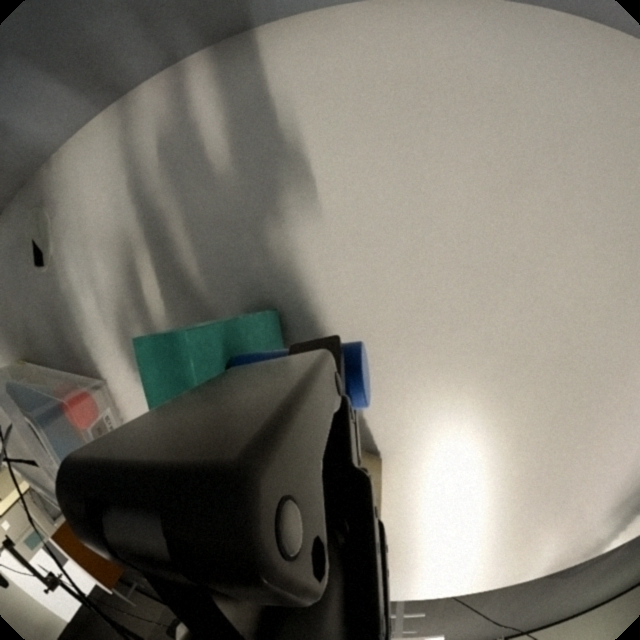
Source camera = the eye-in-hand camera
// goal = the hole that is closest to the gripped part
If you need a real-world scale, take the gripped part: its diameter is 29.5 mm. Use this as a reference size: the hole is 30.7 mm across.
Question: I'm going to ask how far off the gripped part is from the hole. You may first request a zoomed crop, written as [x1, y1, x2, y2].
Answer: [150, 230, 420, 500]
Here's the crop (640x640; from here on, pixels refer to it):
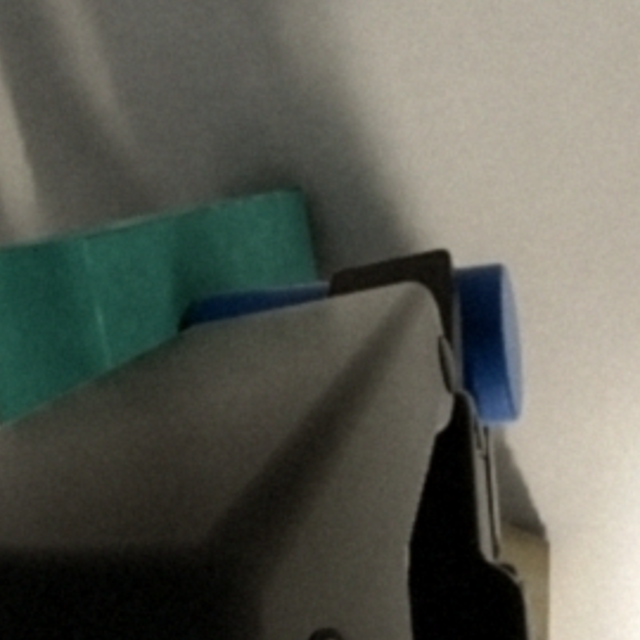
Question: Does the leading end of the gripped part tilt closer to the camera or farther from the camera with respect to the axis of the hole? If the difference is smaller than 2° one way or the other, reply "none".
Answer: none
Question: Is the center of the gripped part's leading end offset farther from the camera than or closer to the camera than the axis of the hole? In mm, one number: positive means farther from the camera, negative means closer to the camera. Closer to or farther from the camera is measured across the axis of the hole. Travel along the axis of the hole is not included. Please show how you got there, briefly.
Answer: Leading end at (220, 364), hole at (214, 365)
Gap along the axis ≈ 2.6 mm
Pushed straight in, it lands at (209, 365)
Its miss has a component of 5.1 px closer to the camera
Scale that way ≈ 2.38 px/mm
Offset = 5.1 / 2.38 = 2.1 mm
Answer: -2.1
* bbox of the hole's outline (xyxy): [174, 293, 247, 437]
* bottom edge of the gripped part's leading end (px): (225, 435)
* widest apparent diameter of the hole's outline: 144 px
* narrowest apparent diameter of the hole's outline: 72 px
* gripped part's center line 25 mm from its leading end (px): (332, 357)
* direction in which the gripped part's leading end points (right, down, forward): [-0.96, 0.13, 0.24]
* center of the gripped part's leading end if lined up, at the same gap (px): (225, 364)
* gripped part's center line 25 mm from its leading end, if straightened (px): (332, 357)
